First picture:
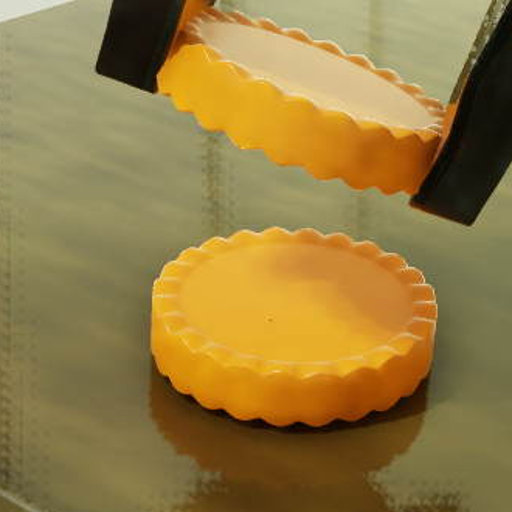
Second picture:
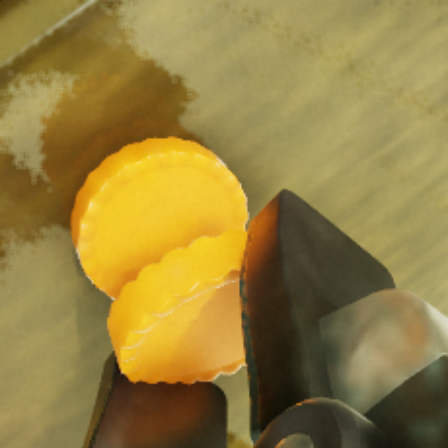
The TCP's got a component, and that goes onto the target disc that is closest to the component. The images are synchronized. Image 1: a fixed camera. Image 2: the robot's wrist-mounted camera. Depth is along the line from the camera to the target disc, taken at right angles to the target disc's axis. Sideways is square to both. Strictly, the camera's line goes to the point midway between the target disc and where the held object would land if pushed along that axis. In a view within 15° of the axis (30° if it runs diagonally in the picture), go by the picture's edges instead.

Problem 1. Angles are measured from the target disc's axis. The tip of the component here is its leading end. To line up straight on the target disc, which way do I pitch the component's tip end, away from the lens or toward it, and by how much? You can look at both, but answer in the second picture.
Away from the lens, 17.8°
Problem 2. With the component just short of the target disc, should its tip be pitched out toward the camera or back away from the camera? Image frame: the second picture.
Back away from the camera
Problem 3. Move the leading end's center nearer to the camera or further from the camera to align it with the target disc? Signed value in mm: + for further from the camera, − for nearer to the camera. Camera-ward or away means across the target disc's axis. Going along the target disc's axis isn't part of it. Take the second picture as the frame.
1
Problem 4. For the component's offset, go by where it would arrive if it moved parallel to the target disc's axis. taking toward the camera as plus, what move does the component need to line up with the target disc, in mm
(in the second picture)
-1 mm
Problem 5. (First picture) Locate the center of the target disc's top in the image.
[296, 293]
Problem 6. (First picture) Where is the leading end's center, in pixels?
[295, 127]
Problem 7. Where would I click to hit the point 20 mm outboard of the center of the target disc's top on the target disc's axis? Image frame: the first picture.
[308, 130]
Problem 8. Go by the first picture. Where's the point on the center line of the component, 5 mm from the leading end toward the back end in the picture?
[312, 84]
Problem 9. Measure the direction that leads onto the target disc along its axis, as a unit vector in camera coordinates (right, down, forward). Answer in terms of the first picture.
[-0.10, 0.91, 0.40]
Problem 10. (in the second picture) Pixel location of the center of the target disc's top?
[167, 234]
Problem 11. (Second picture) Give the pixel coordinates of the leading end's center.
[210, 295]
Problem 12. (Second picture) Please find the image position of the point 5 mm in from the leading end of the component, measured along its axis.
[221, 323]
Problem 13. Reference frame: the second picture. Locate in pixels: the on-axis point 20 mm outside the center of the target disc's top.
[208, 300]
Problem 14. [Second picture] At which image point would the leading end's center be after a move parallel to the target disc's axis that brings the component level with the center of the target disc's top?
[167, 227]
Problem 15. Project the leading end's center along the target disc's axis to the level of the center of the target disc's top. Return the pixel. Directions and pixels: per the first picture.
[284, 295]
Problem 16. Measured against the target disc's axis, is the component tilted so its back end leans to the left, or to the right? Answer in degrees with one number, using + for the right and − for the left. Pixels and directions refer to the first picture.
17.6
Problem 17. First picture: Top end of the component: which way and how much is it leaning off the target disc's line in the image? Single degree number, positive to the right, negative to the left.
17.6°
